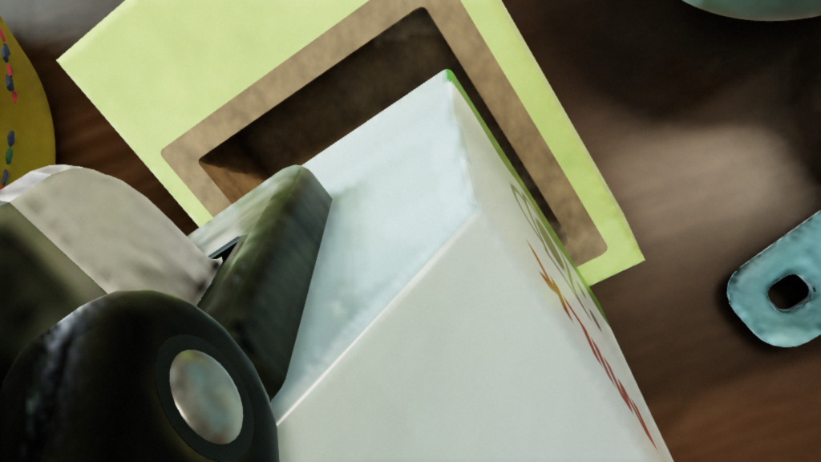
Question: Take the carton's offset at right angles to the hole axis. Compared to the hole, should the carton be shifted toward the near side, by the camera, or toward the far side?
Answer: Toward the near side, 2.9 mm.

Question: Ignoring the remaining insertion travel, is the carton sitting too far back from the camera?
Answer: Yes.

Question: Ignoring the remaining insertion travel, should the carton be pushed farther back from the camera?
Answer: No.

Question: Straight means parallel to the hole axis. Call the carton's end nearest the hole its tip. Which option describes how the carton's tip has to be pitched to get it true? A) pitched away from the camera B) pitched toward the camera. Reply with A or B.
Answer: B

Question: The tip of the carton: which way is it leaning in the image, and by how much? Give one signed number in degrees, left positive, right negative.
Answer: 5°

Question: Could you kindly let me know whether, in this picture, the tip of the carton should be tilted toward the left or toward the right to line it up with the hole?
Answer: The tip should be tilted toward the right.

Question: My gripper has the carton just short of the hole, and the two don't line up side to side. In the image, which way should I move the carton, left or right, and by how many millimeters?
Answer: Left, 7.0 mm

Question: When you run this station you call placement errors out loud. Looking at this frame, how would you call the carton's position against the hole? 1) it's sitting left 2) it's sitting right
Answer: 2

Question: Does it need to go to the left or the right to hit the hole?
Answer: left
